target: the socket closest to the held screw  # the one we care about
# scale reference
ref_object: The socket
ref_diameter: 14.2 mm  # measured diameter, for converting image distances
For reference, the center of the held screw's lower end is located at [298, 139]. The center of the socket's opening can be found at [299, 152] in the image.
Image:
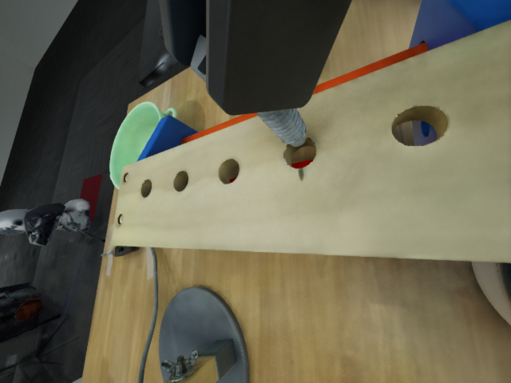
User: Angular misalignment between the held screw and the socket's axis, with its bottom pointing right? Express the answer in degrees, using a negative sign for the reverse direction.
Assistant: 0
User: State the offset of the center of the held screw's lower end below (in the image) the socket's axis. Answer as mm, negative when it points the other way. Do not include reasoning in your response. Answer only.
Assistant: -5
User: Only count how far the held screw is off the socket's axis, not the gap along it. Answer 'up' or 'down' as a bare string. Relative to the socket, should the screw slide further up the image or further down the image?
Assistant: down
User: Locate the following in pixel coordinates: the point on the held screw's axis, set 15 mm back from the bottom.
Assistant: [286, 123]
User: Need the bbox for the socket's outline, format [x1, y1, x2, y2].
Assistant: [284, 137, 315, 168]
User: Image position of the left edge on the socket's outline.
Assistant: [284, 155]
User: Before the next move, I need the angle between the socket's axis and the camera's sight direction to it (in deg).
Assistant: 27
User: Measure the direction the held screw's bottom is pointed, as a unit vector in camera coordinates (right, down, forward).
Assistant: [0.49, 0.14, 0.86]
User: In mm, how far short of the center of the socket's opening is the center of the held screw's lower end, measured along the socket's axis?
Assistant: 2 mm
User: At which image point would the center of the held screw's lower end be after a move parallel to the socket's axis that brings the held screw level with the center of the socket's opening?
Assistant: [299, 141]
